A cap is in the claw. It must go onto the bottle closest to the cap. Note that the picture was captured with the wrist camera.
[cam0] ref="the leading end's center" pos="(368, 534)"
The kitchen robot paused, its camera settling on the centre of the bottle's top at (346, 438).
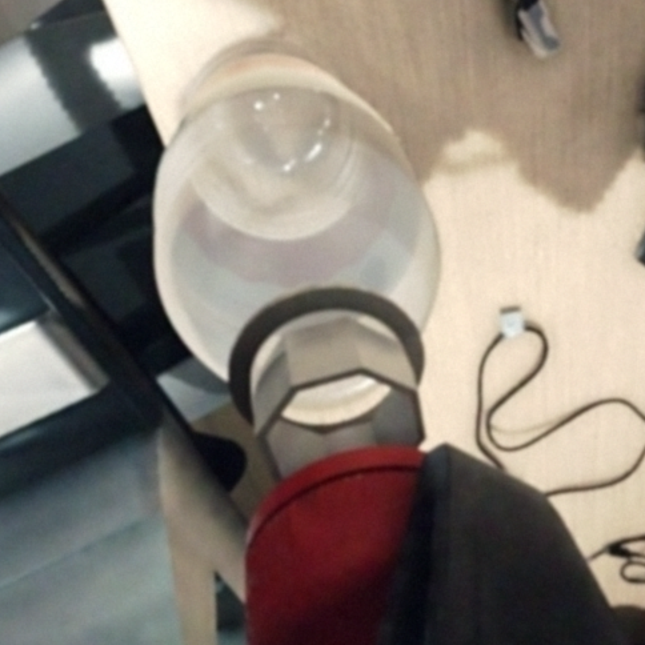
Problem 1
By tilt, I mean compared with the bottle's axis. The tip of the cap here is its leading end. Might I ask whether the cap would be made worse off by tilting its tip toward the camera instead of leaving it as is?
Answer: No

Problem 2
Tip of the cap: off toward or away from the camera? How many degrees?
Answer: Away, 2°

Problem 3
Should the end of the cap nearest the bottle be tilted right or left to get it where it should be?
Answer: left

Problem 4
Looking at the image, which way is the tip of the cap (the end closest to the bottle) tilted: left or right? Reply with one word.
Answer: right

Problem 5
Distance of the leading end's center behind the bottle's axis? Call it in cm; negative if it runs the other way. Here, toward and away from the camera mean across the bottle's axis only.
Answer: 0.39

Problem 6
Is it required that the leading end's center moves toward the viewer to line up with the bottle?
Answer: yes

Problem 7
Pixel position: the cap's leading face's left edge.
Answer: (250, 564)

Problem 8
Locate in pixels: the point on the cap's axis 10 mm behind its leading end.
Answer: (381, 602)

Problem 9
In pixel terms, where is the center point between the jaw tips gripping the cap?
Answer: (397, 569)

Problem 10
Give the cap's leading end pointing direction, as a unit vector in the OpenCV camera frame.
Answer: [-0.22, -0.53, 0.82]

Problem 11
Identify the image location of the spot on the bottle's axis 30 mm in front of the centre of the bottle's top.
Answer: (392, 629)

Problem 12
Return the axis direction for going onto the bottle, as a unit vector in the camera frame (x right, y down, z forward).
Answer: [-0.26, -0.55, 0.79]

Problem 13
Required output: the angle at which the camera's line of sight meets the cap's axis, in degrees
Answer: 51

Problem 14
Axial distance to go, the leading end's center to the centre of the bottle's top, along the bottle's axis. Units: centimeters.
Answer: 1.46 cm

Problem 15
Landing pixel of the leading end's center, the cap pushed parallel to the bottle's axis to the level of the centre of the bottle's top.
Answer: (349, 456)
